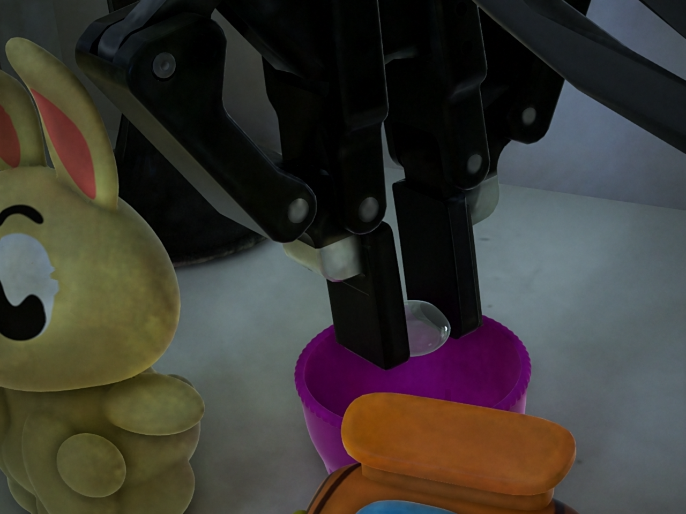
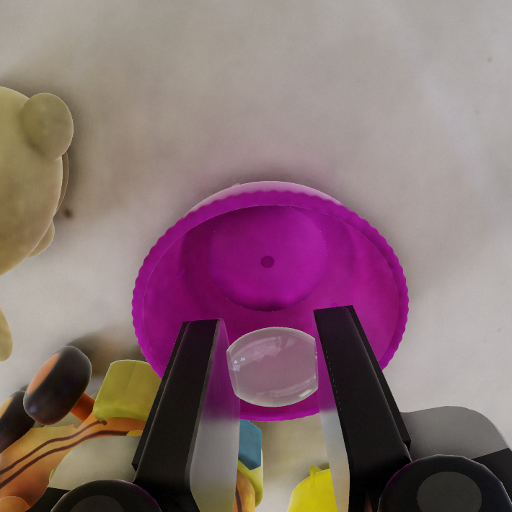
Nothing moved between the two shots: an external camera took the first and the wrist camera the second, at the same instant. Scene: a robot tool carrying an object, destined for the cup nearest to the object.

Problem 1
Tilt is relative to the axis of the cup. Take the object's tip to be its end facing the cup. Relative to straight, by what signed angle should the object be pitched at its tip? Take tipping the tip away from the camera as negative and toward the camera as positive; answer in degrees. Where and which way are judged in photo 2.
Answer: -5°
